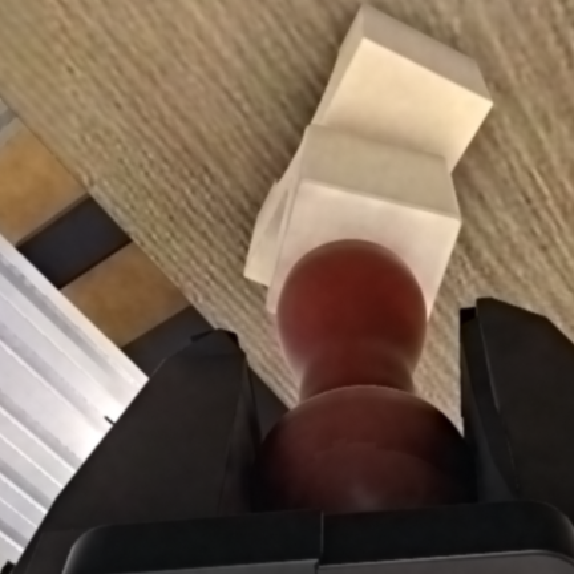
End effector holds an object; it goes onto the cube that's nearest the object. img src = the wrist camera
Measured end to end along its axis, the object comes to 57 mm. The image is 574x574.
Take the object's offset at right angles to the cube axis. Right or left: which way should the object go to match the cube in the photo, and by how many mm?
Right, 2 mm

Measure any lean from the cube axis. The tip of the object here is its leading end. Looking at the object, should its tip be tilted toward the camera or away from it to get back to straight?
toward

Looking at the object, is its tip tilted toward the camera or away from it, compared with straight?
away

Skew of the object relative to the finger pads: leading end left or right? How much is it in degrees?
2 degrees left

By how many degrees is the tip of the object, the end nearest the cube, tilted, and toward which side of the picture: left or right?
3° to the left

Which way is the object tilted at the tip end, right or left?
Left

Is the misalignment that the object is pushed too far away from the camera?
Yes

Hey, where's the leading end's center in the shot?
(350,299)

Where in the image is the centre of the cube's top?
(362,269)

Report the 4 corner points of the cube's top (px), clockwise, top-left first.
(298,178), (468,221), (418,349), (263,314)

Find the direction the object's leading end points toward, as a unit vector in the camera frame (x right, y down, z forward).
[-0.04, -0.46, 0.88]

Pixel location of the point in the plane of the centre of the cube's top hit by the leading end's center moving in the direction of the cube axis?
(350,274)

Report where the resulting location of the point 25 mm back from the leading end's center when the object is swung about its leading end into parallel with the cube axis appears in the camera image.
(348,391)
